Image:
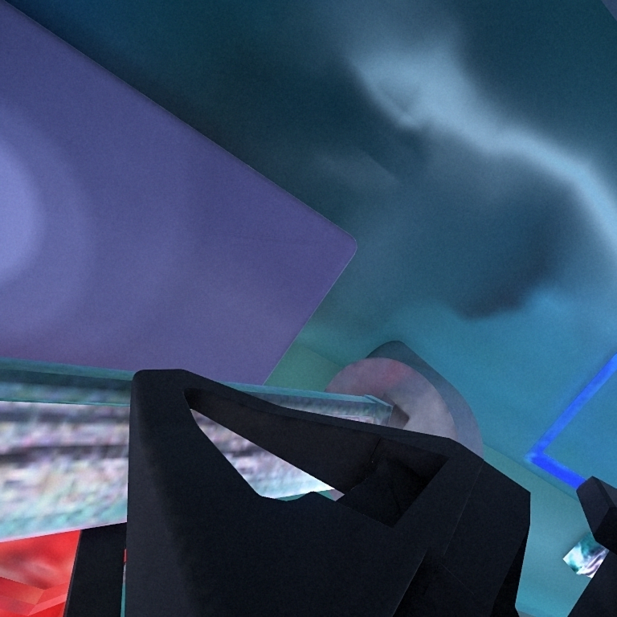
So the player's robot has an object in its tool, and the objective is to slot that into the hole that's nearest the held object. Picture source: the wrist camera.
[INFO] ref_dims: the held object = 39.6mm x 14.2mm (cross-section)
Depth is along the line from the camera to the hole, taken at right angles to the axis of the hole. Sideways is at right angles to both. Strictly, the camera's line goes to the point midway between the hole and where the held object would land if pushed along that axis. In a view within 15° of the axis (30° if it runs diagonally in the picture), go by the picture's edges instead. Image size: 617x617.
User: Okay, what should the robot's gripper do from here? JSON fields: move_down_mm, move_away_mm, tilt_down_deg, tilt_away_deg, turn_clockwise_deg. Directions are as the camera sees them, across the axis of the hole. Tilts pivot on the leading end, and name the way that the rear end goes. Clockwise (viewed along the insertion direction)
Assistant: {"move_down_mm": -0.7, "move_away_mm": 0.2, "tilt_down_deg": 2, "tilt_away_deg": -6, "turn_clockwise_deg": 18}

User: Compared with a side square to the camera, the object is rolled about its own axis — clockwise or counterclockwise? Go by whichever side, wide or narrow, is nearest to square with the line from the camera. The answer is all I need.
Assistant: clockwise
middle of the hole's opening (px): [373, 438]
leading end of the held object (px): [371, 440]
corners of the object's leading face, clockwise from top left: [371, 395], [394, 406], [370, 489], [349, 472]
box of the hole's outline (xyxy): [340, 393, 410, 485]
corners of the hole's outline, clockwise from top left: [384, 393], [410, 417], [362, 485], [340, 457]
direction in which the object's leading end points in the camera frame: [0.76, 0.25, 0.61]
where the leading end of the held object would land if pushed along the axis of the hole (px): [374, 440]
